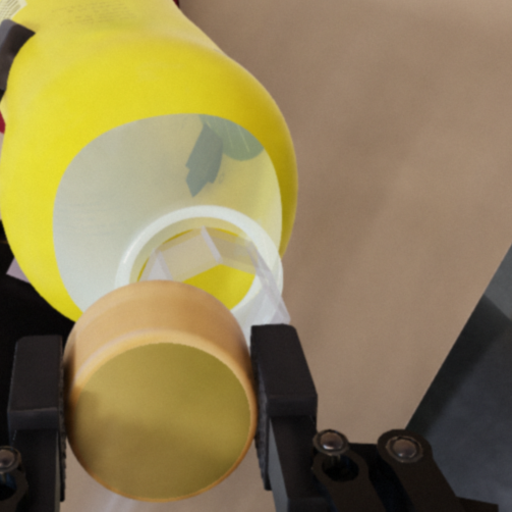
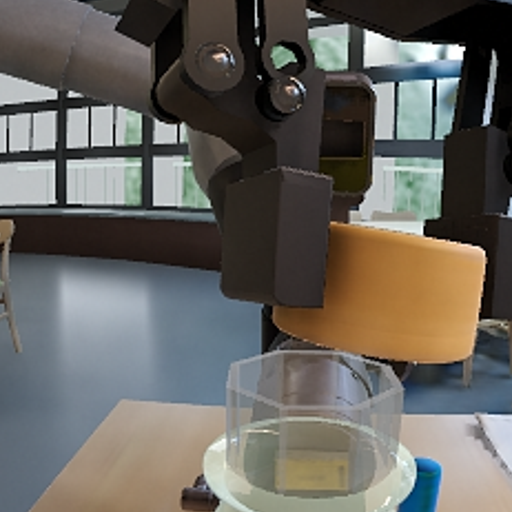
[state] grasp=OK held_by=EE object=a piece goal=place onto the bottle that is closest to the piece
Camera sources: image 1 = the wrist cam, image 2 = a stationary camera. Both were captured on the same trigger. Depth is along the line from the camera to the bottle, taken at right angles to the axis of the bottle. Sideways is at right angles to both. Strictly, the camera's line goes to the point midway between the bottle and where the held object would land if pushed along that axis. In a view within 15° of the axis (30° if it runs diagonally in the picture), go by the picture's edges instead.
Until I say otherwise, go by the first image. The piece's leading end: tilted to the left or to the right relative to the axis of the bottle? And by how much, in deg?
8° right
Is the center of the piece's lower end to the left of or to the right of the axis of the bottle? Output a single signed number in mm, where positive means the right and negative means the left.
-12.5
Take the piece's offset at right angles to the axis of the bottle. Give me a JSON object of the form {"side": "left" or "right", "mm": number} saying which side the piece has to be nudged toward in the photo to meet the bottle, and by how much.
{"side": "right", "mm": 12.5}
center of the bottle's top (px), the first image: (219, 325)
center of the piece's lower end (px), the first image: (155, 362)
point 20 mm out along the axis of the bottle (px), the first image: (251, 390)
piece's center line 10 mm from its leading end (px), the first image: (159, 398)
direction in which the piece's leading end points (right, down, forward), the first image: [-0.04, -0.24, 0.97]
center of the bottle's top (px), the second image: (313, 376)
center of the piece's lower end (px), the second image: (371, 335)
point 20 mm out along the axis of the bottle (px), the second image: (318, 234)
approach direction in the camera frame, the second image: [-0.03, 0.97, 0.23]
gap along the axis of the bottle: 3.8 mm
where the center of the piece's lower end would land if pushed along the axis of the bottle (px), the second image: (370, 358)
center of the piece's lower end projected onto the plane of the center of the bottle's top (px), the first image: (151, 350)
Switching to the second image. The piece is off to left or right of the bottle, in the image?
Right
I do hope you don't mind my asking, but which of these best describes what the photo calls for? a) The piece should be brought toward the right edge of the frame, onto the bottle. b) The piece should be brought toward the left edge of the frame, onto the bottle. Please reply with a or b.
b
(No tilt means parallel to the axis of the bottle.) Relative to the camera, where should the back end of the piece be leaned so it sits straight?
Toward the camera
